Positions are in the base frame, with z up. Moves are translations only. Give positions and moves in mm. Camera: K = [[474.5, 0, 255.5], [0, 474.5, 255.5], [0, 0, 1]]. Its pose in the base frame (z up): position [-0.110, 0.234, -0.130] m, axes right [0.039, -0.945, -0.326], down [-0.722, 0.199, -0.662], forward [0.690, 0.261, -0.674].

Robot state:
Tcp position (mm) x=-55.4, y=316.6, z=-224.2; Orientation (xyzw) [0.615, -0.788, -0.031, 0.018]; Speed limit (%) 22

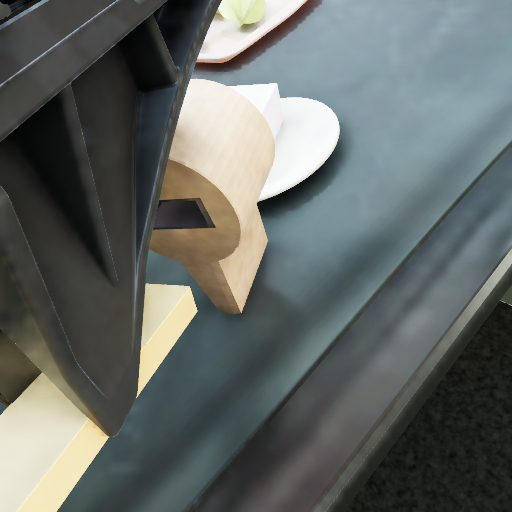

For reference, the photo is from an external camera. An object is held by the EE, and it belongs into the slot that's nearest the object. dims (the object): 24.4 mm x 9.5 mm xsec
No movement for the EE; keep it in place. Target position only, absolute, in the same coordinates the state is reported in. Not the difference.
x=-55.4, y=316.6, z=-224.2

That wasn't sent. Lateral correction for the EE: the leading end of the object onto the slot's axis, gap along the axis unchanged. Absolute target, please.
x=-54.1, y=321.2, z=-214.0
